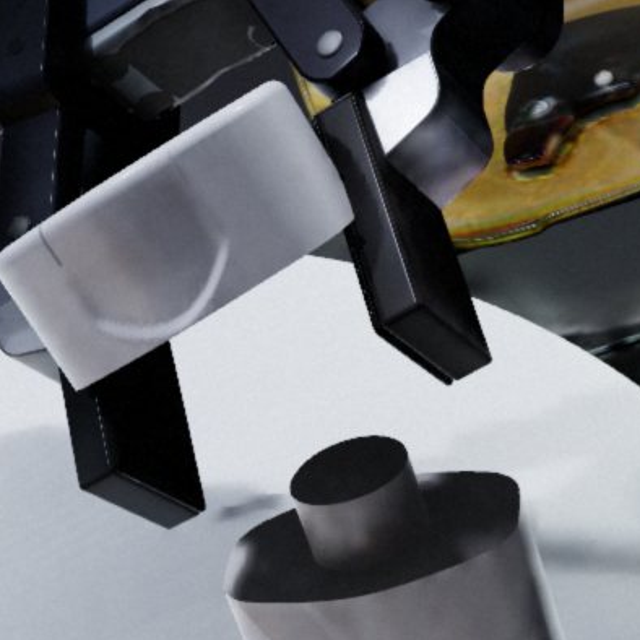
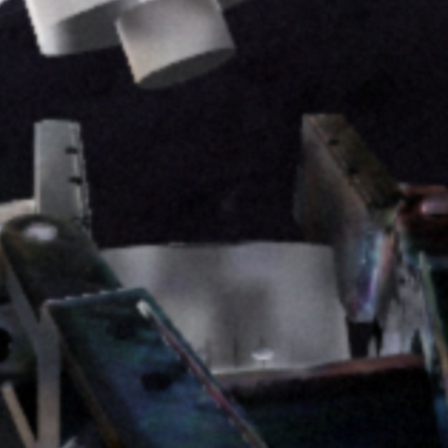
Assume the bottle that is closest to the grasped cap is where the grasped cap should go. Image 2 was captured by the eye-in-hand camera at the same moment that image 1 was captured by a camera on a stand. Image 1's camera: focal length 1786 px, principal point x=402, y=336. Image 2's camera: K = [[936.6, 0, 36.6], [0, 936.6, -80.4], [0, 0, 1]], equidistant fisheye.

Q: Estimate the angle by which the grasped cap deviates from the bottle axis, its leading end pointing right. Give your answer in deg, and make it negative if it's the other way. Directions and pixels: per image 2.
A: 14

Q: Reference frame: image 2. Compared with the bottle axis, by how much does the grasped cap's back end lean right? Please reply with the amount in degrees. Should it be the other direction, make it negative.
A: -14

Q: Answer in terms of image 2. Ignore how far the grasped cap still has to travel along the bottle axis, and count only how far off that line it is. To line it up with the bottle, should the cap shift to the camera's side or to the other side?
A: the camera's side

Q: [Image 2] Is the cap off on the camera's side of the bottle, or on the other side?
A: the other side

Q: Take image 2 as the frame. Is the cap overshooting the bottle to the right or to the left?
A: left

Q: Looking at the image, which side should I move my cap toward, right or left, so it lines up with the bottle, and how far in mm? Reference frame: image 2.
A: Right, 8.9 mm

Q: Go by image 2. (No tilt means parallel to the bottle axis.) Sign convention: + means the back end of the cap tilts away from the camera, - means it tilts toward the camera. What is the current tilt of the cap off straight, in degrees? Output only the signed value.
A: -16
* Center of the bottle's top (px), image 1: x=348, y=469
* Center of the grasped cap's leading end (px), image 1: x=218, y=300
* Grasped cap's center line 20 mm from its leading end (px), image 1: x=136, y=175
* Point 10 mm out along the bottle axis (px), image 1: x=327, y=410
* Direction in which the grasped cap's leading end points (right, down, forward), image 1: [0.53, 0.83, 0.15]
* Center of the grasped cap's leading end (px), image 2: x=200, y=266
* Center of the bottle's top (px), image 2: x=187, y=69
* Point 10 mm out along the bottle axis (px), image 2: x=207, y=123
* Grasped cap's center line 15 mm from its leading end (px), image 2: x=205, y=352
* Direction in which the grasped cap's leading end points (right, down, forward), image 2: [0.01, -0.80, 0.59]
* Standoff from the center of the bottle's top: 3.26 cm
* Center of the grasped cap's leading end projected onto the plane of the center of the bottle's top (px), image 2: x=140, y=90
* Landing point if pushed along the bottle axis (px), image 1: x=291, y=498

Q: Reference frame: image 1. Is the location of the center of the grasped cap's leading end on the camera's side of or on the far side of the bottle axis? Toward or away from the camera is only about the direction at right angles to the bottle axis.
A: Camera's side

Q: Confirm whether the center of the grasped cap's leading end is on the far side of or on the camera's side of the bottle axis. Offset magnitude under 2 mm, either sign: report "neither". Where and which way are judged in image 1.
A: Camera's side
